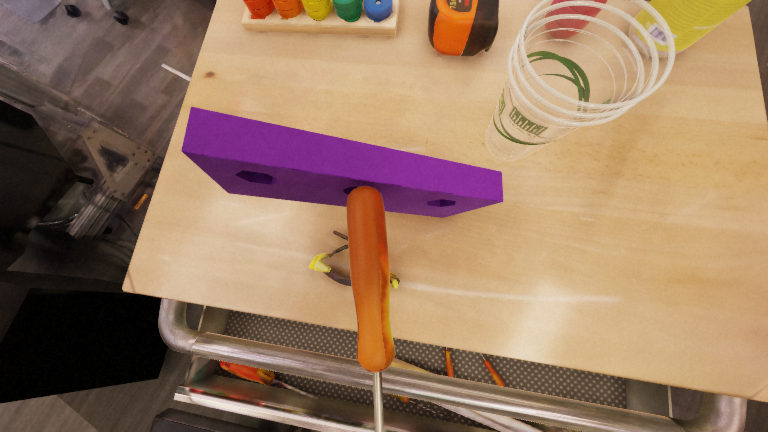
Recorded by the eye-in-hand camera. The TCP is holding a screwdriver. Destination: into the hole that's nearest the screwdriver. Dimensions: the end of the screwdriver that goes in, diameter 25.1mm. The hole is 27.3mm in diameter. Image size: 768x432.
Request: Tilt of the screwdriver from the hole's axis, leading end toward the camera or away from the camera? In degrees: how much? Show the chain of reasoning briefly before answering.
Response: If it were straight, the screwdriver would be seen about 73° from end-on
It's seen about 71° from end-on
Its tail end leans 73 - 71 = 2° toward the camera, so its leading end points away from the camera
Final answer: away, 2°
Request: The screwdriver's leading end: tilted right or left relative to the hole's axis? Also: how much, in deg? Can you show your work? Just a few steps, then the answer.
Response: Leading end at [364, 187]
50 mm back along its center line: [368, 262]
If it were straight, that would be at [359, 262]
The difference has a component of 8.6 px right
At about 1.58 px/mm, that's 8.6 / 1.58 = 5.4 mm
Its tail end leans asin(5.4 / 50) = 6° that way, so its leading end points left
Final answer: left, 6°
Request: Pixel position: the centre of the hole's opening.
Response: [361, 192]
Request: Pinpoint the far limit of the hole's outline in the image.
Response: [361, 197]
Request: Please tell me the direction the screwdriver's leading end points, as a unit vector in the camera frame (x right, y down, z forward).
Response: [-0.07, -0.98, 0.21]
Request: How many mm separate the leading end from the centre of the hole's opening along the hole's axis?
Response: 1.9 mm
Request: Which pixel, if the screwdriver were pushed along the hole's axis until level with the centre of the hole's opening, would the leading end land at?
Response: [364, 184]
